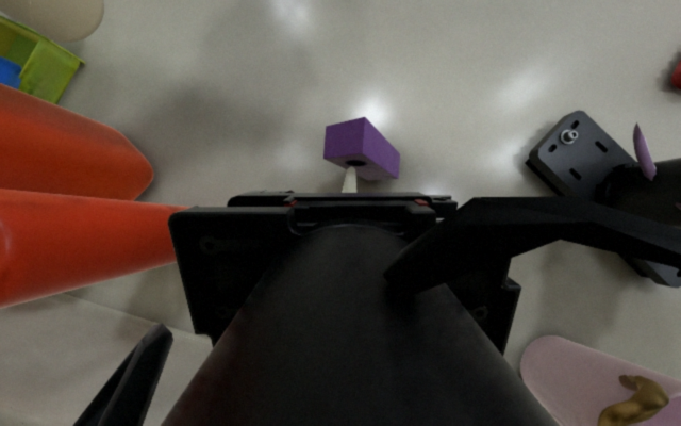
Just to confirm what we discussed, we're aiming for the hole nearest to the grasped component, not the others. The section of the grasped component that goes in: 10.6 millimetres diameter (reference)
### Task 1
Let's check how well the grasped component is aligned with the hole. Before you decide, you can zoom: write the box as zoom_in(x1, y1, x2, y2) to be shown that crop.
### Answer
zoom_in(290, 130, 400, 240)
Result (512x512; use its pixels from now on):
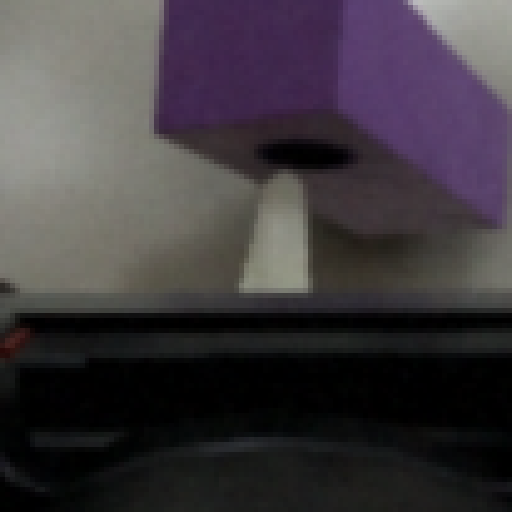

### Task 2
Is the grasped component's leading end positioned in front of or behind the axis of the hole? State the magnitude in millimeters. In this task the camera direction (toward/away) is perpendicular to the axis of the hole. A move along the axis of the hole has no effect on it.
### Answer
Hard to tell from this view: probably between 9.0 mm in front and 4.0 mm behind. A closer look or another angle would help.

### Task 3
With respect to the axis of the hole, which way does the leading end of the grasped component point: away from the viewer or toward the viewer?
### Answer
away

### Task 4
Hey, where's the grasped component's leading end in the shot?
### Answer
(286, 174)

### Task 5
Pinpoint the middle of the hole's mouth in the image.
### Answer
(305, 155)

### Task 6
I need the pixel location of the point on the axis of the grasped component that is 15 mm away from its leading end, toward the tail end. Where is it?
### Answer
(278, 258)

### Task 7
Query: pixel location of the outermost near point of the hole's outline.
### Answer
(307, 142)

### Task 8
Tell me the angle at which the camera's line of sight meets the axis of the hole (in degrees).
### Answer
73.8°

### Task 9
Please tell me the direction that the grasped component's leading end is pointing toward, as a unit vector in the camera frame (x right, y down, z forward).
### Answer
[0.10, -0.98, 0.19]

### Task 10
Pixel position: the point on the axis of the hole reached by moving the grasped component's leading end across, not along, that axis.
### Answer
(304, 176)

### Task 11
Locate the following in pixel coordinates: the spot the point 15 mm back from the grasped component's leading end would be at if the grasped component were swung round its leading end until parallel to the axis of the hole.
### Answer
(279, 261)

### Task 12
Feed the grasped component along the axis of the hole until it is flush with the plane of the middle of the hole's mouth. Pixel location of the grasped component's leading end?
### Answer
(287, 154)
